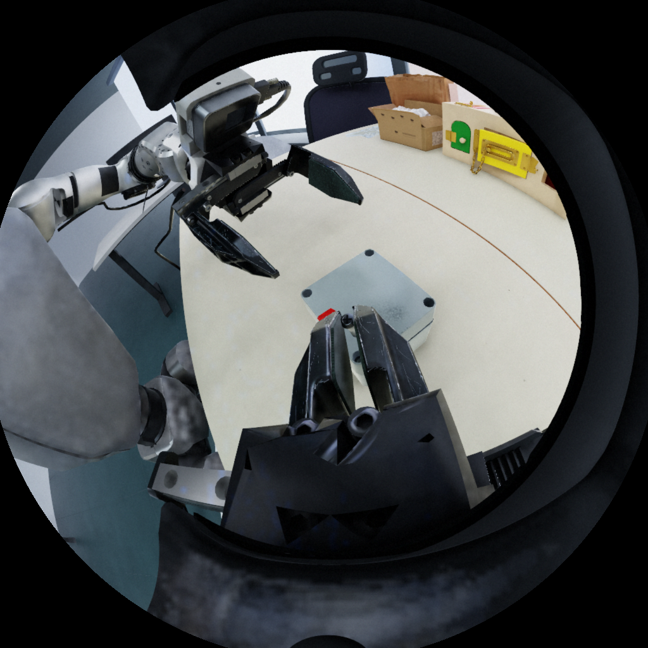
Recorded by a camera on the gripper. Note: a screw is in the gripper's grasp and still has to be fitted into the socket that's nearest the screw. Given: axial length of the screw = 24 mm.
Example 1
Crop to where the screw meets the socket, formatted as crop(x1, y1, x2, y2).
crop(320, 280, 430, 390)
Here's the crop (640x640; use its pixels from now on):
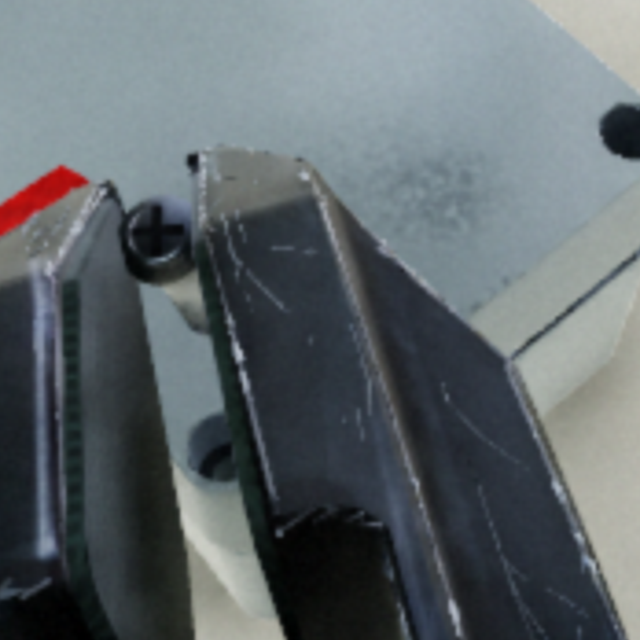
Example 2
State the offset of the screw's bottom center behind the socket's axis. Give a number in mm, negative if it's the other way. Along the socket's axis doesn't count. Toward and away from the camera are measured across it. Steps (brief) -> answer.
Bottom at [209, 317], socket at [224, 445]
Gap along the axis ≈ 25.7 mm
Pushed straight in, it lands at [237, 421]
Its miss has a component of 19.2 px away from the viewer
Scale that way ≈ 8.39 px/mm
Offset = 19.2 / 8.39 = 2.3 mm
Answer: 2.3
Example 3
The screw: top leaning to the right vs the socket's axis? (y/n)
no
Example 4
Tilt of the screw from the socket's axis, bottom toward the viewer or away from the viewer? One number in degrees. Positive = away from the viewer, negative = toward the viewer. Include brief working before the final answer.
If it were straight, the screw would be seen about 28° from end-on
It's seen about 19° from end-on
Its top leans 28 - 19 = 9° toward the viewer, so its bottom points away from the viewer
Answer: 9
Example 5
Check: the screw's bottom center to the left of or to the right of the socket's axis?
right
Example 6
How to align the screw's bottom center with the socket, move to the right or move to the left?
left
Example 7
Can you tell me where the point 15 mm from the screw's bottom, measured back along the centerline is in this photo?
[179, 267]
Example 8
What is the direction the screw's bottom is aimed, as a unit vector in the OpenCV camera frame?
[0.30, 0.32, 0.90]
